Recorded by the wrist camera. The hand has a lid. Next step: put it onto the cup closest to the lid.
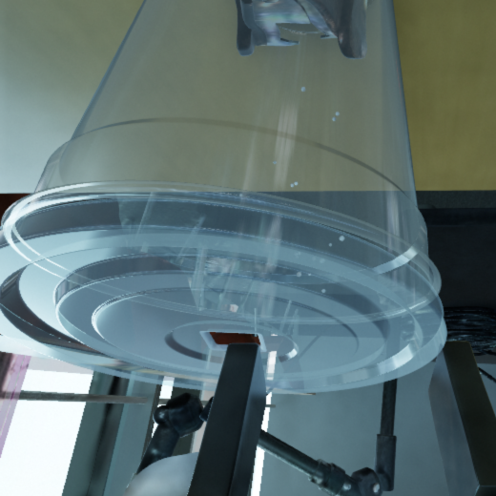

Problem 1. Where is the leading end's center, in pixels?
(237, 326)
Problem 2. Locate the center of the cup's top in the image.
(246, 286)
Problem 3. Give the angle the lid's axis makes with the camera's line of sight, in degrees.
70°
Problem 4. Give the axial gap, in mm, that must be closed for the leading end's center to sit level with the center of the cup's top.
10.0 mm
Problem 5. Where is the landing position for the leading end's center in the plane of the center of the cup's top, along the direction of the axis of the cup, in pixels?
(243, 286)
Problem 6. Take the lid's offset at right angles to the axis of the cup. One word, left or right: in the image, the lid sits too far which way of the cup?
left
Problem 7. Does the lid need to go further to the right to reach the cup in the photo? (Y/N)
Y
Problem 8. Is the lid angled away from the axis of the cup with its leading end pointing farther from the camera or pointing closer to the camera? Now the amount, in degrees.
farther, 11°
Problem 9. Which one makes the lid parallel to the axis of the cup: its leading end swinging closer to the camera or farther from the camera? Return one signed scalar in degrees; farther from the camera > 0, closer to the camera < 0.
-11
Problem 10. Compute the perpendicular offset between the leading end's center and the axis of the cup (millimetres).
0.7 mm
